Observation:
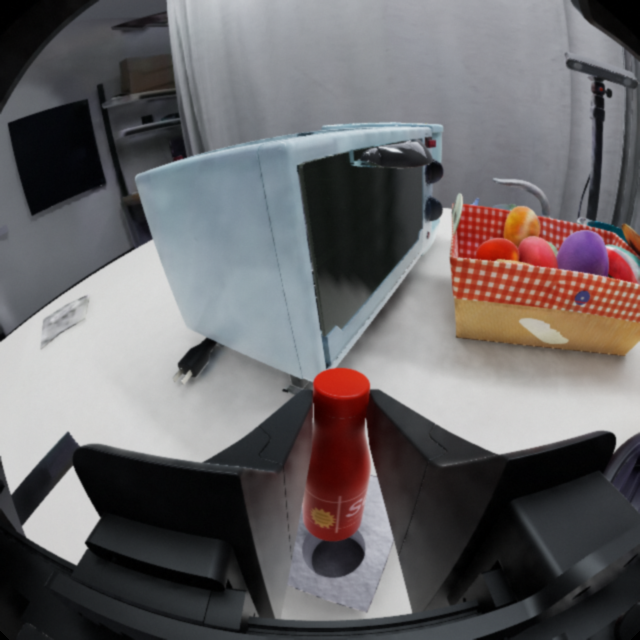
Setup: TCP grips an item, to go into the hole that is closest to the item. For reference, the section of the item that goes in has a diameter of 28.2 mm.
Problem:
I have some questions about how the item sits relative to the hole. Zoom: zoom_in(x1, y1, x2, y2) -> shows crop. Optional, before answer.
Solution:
zoom_in(150, 320, 470, 640)
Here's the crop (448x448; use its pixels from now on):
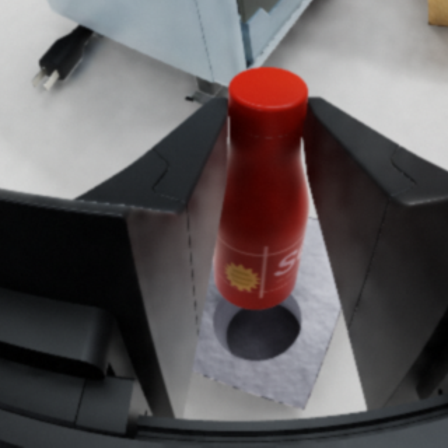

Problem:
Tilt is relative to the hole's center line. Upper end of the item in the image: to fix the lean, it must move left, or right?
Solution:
left

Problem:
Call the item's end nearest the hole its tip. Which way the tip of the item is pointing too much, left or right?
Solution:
It points too much to the left.

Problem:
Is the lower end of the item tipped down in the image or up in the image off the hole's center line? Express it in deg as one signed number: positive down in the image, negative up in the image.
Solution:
16

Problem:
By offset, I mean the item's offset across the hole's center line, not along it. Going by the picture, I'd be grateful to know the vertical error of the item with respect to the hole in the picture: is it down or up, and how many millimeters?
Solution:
Up, 14.6 mm

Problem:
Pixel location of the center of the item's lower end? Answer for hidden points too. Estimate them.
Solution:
[255, 279]

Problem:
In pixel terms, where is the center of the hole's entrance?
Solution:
[257, 320]

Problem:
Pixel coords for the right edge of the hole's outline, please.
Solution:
[301, 317]

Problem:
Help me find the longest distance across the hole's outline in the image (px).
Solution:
89 px

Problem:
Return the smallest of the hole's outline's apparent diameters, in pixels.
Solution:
79 px

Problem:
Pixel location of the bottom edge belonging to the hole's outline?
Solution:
[257, 360]

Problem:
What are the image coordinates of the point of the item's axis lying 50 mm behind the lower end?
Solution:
[262, 181]

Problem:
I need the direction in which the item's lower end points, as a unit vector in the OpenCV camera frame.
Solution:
[-0.02, 0.94, 0.34]

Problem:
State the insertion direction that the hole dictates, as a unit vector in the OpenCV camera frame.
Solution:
[0.12, 0.81, 0.58]

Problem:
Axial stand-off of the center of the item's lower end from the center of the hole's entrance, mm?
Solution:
Hard to tell when looking along the axis: probably 0 to 8 mm. A side view would settle it.

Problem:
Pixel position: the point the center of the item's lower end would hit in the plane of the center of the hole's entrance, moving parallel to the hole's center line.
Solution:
[256, 282]
